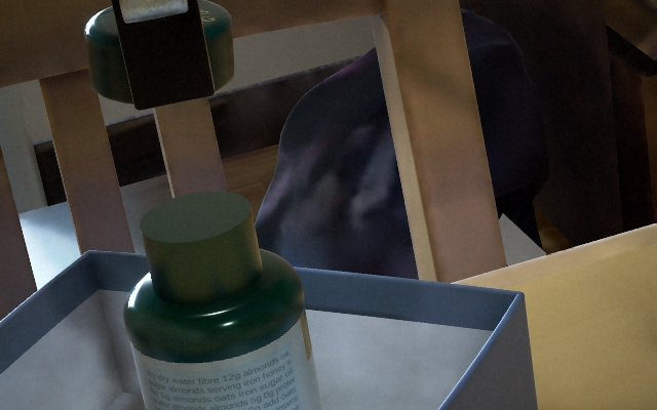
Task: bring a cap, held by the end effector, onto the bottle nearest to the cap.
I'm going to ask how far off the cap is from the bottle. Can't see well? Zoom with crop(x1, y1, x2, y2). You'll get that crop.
crop(50, 0, 390, 340)
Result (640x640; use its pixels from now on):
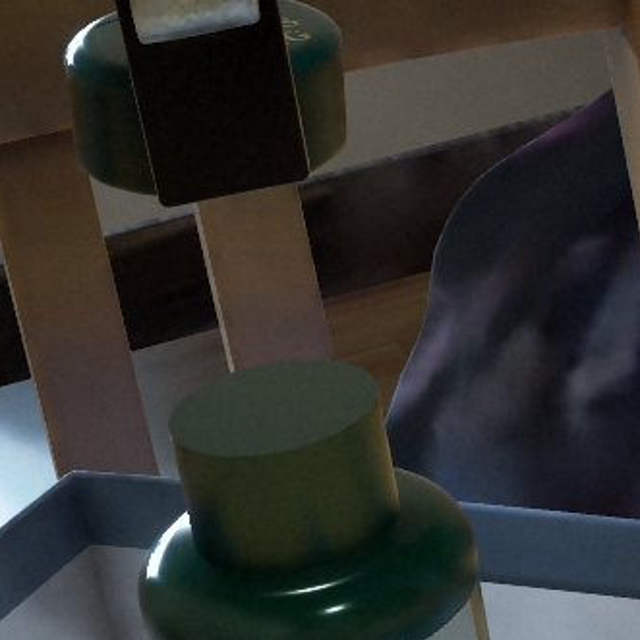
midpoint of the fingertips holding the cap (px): [229, 137]
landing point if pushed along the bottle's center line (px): [256, 360]
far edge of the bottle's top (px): [264, 363]
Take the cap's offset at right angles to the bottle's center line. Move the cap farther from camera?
No
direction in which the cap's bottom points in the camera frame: [0.05, 0.91, 0.42]
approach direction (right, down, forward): [0.15, 0.89, 0.43]
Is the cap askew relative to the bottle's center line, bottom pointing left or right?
left
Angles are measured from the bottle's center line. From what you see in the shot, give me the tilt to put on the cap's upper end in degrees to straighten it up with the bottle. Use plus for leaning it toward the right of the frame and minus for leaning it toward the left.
-6°
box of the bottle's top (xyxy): [167, 358, 377, 456]
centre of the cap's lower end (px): [212, 148]
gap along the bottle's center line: 34.7 mm
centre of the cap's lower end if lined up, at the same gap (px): [228, 189]
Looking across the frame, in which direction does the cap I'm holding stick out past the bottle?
To the left.
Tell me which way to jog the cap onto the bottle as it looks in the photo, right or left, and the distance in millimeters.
Right, 1.1 millimeters
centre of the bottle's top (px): [273, 406]
